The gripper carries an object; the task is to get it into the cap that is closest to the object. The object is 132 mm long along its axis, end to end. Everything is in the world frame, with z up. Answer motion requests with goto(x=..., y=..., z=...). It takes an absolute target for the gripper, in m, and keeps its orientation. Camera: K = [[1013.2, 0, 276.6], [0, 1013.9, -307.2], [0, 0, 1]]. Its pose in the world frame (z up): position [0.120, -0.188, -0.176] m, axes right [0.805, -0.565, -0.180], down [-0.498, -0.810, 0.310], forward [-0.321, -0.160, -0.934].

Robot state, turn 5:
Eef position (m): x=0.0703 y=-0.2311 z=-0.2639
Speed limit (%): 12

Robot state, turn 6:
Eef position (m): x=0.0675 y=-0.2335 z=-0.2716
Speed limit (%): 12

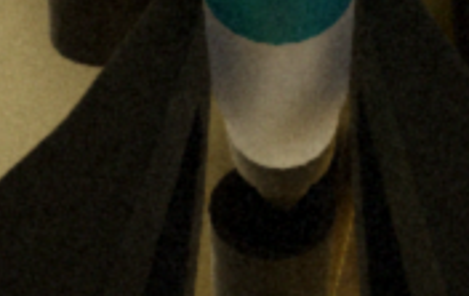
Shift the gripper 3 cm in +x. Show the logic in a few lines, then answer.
Now at x=0.0675 y=-0.2335 z=-0.2716
Move by x=0.0300 y=0.0000 z=0.0000
x: 0.0675 + 0.0300 = 0.0975
y: -0.2335 + 0.0000 = -0.2335
z: -0.2716 + 0.0000 = -0.2716
Answer: goto(x=0.0975, y=-0.2335, z=-0.2716)
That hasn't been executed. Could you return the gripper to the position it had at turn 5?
goto(x=0.0703, y=-0.2311, z=-0.2639)
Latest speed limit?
12%
